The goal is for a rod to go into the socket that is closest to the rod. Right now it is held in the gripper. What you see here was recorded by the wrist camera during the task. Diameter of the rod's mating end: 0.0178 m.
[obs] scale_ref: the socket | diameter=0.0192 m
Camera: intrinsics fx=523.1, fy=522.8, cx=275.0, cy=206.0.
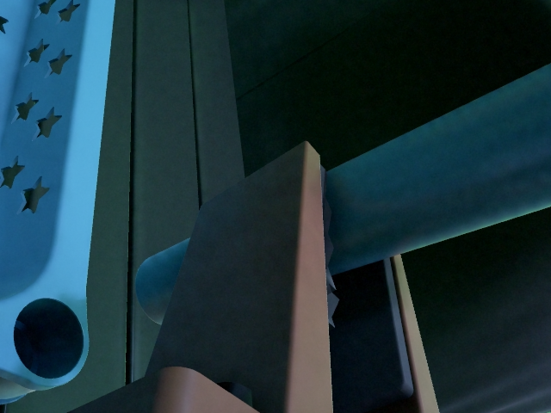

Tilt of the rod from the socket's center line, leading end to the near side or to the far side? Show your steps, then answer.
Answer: If it were straight, the rod would be seen about 51° from end-on
It's seen about 44° from end-on
Its rear end leans 51 - 44 = 7° to the near side, so its leading end points to the far side
So: far side
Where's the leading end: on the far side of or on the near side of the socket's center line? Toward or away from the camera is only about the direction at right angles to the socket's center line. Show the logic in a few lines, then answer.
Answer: Leading end at (161, 291), socket at (51, 336)
Gap along the axis ≈ 25.7 mm
Pushed straight in, it lands at (88, 320)
Its miss has a component of 41.1 px to the far side
Scale that way ≈ 3.23 px/mm
Offset = 41.1 / 3.23 = 12.7 mm
So: far side
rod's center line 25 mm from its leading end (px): (237, 261)
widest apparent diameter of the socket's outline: 81 px
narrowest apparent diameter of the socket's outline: 68 px
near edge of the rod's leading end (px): (135, 301)
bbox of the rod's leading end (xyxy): [132, 257, 187, 327]
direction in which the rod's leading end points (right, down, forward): [-0.78, 0.35, 0.52]
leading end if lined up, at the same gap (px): (127, 306)
